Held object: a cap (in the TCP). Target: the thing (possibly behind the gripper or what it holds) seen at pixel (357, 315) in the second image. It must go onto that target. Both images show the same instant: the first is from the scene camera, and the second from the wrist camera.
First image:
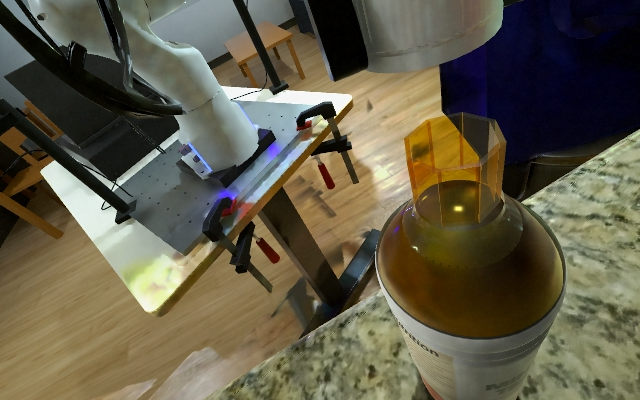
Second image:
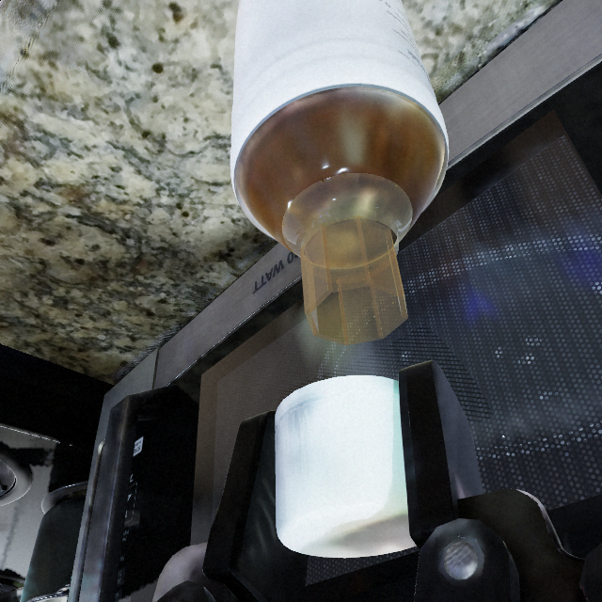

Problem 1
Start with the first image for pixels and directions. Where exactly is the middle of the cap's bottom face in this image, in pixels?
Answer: (421, 37)
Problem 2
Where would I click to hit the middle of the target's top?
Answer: (450, 139)
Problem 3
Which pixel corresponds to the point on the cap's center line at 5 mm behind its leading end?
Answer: (418, 12)
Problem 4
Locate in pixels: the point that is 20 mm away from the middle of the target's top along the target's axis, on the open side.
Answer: (446, 67)
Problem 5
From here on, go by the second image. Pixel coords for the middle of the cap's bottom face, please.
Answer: (348, 413)
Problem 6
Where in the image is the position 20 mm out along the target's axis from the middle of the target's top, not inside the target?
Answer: (367, 389)
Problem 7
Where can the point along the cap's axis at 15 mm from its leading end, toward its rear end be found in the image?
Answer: (357, 484)
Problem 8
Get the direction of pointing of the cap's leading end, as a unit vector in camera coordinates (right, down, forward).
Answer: [-0.06, -0.78, 0.63]
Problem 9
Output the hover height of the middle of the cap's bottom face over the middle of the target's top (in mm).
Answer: 26.6 mm
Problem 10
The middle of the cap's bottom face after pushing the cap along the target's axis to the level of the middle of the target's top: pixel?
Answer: (336, 310)
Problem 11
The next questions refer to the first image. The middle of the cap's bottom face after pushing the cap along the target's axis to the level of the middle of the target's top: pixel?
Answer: (431, 135)
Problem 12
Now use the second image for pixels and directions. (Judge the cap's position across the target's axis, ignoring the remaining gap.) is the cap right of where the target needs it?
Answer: no
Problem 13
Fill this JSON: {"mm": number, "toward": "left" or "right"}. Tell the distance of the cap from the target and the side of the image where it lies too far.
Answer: {"mm": 4.6, "toward": "left"}
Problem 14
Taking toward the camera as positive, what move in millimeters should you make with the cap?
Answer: -2.9 mm
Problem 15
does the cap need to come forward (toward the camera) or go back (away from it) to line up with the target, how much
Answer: back, 2.9 mm
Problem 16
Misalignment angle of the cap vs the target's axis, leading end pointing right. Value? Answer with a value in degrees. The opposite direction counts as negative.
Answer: 0
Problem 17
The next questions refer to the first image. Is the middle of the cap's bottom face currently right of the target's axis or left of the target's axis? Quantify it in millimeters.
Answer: left, 4.6 mm
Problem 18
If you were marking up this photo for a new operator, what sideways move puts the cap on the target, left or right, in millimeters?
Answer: Right, 4.6 mm
